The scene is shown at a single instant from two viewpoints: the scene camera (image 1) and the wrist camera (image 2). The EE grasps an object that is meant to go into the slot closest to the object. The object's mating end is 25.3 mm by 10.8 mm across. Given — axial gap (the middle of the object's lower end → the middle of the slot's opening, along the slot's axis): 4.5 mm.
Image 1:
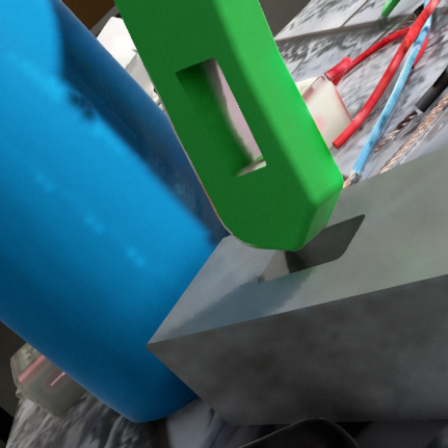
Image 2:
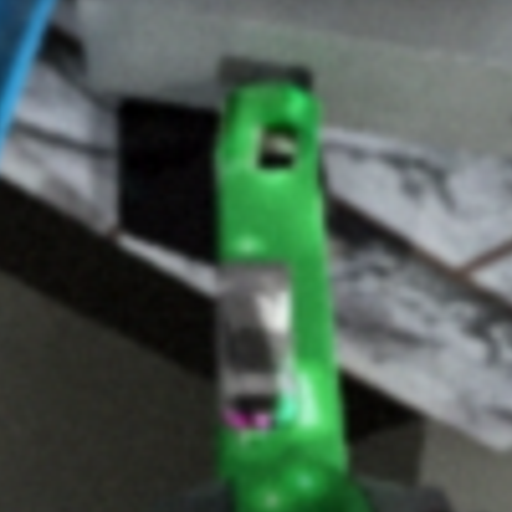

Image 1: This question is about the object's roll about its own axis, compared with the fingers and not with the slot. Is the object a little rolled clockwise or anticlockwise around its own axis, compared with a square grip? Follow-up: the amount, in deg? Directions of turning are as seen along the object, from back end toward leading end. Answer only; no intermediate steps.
clockwise, 1°

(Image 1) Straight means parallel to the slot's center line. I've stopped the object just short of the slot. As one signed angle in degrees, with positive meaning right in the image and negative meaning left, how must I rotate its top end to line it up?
-18°

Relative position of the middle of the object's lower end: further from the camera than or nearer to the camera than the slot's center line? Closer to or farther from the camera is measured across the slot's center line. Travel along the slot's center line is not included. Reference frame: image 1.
nearer

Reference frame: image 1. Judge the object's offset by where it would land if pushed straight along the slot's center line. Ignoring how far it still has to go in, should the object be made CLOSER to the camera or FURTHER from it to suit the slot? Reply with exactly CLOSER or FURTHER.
FURTHER

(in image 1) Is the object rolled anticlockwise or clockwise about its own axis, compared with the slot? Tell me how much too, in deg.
anticlockwise, 2°
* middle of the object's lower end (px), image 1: [295, 241]
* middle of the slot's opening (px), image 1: [308, 250]
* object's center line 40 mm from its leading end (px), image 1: [204, 43]
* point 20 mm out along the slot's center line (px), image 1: [238, 177]
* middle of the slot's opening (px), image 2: [262, 76]
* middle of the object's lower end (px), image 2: [269, 97]
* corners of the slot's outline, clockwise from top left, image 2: [213, 53], [313, 69], [310, 98], [213, 82]
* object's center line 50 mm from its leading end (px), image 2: [270, 221]
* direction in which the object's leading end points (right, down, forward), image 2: [0.03, -0.64, 0.77]
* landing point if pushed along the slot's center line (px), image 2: [272, 84]
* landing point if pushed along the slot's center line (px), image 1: [311, 257]

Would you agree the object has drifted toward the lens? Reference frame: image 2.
No

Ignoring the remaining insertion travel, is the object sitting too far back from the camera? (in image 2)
Yes.

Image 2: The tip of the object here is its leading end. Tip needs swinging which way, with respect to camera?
Toward the camera.

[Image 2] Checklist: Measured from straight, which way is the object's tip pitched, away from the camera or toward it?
The tip is pitched 16° away from the camera.
